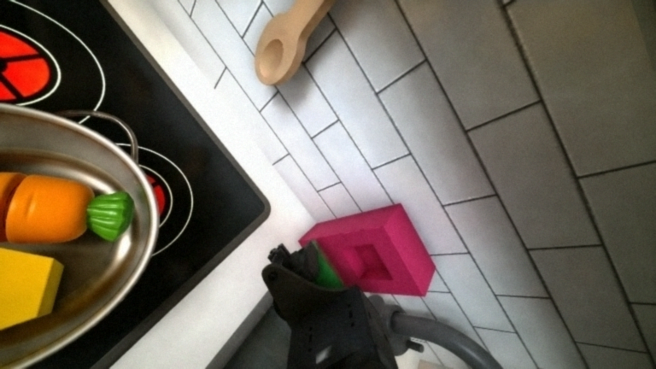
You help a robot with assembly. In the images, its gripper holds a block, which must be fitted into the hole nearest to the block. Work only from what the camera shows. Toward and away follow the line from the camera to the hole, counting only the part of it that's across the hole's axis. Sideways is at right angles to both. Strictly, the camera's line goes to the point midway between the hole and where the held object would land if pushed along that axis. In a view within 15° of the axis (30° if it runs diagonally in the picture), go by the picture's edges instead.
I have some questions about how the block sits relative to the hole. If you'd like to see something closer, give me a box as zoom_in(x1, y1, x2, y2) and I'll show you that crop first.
zoom_in(260, 140, 420, 300)
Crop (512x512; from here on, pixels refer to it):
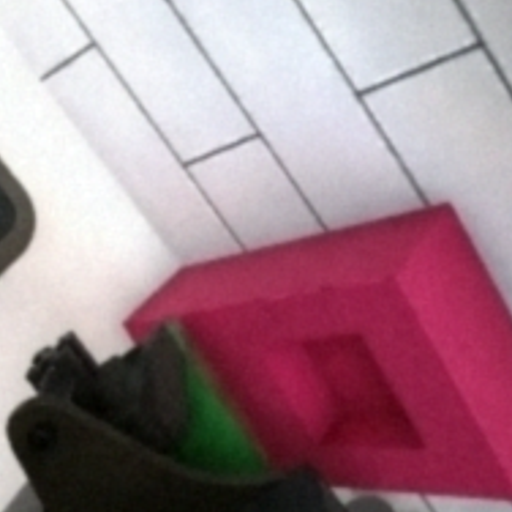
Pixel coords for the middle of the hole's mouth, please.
(336, 393)
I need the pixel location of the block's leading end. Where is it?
(221, 391)
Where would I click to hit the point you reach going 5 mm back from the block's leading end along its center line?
(206, 403)
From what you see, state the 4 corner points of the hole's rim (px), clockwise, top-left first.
(255, 344), (359, 332), (427, 449), (317, 446)
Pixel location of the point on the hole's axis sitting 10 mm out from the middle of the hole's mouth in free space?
(319, 419)
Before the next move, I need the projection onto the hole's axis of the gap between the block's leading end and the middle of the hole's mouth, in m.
0.0228 m
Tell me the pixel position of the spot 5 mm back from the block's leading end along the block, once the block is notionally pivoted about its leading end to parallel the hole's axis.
(211, 404)
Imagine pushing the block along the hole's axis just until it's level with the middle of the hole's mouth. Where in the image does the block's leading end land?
(266, 337)
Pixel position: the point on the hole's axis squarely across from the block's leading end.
(295, 453)
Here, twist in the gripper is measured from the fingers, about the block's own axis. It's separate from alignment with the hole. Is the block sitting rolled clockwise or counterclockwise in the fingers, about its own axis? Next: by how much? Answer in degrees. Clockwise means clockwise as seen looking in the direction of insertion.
0°
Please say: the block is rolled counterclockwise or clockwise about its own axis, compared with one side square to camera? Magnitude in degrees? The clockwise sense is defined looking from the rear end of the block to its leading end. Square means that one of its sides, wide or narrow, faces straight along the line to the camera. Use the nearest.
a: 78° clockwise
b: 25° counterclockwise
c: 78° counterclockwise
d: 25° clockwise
d
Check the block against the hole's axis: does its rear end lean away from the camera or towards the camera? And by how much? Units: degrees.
Away, 35°
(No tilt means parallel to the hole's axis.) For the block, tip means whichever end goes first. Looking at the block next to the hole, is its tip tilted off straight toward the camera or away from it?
Its tip is tilted off toward the camera.
